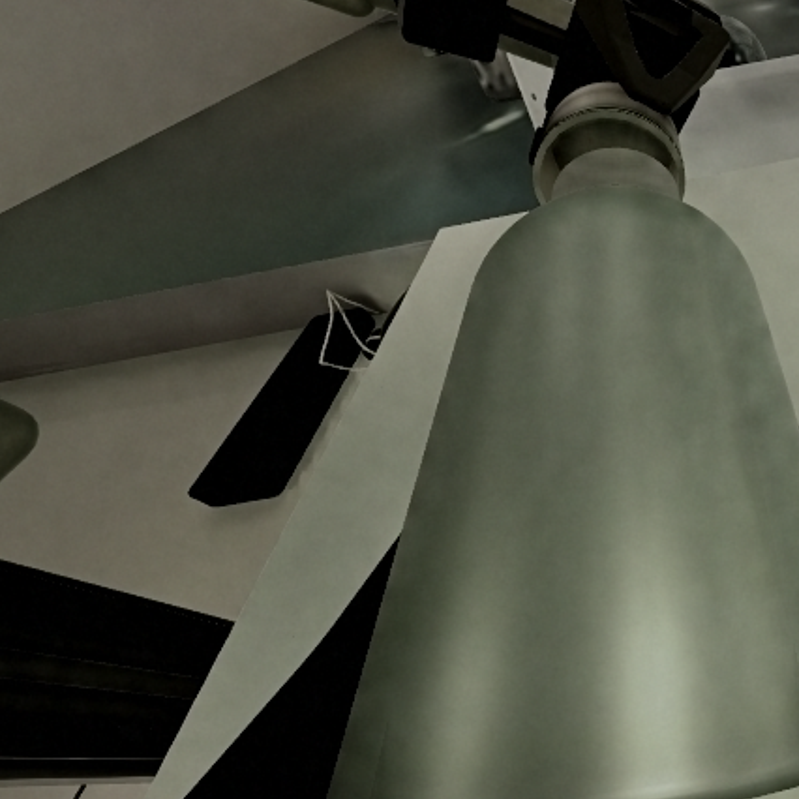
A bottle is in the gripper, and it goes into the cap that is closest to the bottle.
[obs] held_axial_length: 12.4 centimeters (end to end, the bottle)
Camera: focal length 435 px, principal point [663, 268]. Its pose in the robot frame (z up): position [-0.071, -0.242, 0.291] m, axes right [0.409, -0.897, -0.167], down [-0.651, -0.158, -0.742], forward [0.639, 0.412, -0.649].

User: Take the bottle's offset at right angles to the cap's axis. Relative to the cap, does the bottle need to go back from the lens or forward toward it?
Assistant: Forward toward the lens, 2.8 mm.
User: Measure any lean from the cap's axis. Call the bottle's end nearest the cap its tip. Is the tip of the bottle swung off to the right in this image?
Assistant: No.
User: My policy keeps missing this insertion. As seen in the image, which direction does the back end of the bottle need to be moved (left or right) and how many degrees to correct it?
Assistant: Left, 2.6 degrees
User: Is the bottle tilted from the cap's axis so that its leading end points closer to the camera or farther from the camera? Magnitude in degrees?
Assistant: 5.8° closer
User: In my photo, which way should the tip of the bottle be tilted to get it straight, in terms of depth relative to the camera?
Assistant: Away from the camera
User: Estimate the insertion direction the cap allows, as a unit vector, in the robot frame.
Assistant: [0.89, 0.46, 0.00]
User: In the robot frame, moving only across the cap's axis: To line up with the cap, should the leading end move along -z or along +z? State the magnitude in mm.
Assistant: 3.4 mm +z
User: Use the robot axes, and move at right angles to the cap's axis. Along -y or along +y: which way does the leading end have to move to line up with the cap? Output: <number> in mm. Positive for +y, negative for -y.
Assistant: 1.4
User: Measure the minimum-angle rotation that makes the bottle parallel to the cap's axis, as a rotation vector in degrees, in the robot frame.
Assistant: [-3, 6, -1]
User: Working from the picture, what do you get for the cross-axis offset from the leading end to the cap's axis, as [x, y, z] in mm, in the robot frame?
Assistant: [-0.7, 1.4, 3.4]
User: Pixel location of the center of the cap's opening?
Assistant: [610, 185]
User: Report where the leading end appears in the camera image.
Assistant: [616, 203]
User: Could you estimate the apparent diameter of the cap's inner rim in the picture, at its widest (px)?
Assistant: 140
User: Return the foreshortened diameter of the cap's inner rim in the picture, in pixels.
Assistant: 122
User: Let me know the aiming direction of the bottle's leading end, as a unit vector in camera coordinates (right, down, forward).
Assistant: [-0.09, -0.73, 0.68]
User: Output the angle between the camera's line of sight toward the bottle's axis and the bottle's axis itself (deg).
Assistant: 38.2
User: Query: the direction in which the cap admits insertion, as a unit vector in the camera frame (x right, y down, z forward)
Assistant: [-0.05, -0.65, 0.76]
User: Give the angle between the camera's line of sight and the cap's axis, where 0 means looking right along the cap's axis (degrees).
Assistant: 30.0
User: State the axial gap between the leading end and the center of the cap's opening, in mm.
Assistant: 6.8
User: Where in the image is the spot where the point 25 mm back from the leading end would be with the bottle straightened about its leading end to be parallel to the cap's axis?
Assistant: [614, 250]
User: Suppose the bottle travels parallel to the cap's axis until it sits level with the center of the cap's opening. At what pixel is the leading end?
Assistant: [617, 193]
